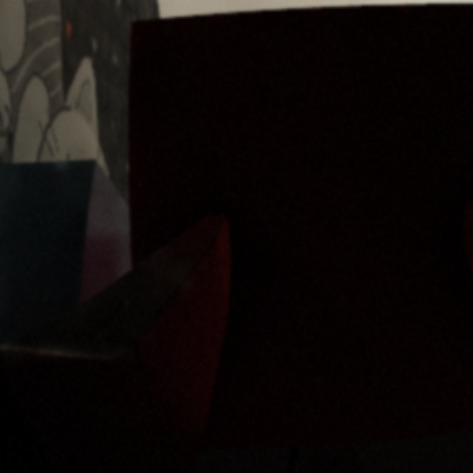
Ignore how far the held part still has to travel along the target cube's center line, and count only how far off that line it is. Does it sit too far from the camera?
No.
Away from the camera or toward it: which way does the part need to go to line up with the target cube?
away
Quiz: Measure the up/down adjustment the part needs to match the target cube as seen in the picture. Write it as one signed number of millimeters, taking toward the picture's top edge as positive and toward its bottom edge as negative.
-13.5 mm
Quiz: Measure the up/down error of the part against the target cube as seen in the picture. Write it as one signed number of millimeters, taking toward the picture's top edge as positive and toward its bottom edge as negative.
+13.5 mm
